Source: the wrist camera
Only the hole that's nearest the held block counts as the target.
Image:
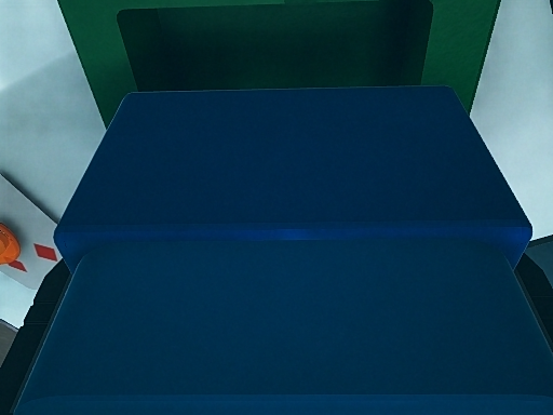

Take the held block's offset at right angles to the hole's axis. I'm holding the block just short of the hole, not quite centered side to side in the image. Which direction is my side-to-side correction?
Leftward.
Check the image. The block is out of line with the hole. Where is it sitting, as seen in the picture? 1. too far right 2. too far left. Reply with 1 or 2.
1
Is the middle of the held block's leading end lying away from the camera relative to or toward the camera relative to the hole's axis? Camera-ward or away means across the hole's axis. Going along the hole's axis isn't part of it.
Away
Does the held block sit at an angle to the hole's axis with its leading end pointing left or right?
Left
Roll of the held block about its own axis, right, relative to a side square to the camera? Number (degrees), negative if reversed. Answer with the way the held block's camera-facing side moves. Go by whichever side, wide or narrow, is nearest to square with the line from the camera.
0
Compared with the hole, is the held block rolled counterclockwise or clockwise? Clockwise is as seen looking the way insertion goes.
Clockwise
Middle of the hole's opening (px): (278, 139)
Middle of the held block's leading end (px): (288, 205)
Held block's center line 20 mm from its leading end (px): (289, 272)
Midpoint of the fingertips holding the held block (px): (289, 256)
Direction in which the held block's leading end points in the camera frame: [0.01, -0.69, 0.73]
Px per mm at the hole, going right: 3.9
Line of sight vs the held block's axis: 43 deg
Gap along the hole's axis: 17.6 mm
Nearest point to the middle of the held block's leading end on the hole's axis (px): (271, 183)
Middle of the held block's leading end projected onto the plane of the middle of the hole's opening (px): (293, 161)
